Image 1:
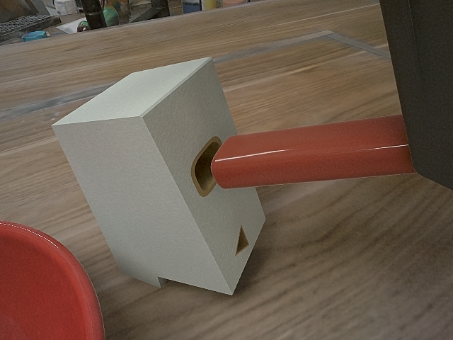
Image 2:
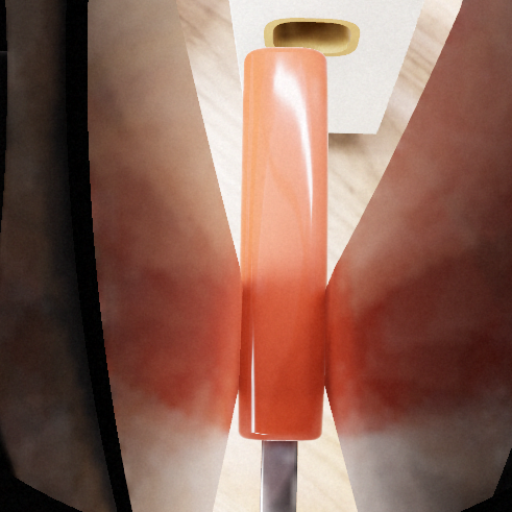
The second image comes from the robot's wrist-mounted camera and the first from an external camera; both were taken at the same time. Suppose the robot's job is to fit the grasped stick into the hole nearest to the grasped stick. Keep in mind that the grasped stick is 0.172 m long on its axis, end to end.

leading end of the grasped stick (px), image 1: (221, 162)
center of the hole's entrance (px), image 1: (210, 165)
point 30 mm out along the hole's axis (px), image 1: (282, 166)
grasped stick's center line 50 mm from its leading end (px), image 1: (377, 147)
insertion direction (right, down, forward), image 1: [-0.86, -0.01, 0.51]
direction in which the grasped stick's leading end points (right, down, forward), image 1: [-0.84, 0.07, 0.54]
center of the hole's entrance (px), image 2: (311, 38)
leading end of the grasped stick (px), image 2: (285, 57)
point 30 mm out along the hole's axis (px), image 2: (312, 139)
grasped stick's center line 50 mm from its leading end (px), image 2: (284, 255)
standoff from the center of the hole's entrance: 10.9 mm
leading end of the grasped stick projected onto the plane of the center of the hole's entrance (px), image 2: (286, 22)
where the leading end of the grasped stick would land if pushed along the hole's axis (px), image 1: (196, 162)
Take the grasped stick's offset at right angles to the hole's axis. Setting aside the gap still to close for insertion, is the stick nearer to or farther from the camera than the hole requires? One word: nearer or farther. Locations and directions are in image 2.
nearer
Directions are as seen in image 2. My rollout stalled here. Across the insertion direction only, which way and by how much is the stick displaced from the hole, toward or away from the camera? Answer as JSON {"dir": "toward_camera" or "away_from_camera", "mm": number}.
{"dir": "toward_camera", "mm": 6.7}
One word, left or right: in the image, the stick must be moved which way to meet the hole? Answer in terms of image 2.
right
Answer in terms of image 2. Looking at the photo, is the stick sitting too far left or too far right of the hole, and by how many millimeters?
Too far left, 6.7 mm
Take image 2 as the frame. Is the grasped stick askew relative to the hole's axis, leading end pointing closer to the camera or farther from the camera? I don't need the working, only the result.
farther
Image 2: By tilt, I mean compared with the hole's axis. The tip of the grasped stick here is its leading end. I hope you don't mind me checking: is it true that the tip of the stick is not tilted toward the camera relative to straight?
Yes
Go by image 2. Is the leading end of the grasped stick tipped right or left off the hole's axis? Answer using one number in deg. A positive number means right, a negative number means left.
-1
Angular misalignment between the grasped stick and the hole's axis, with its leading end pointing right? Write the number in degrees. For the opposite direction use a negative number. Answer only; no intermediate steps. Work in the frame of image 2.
-1
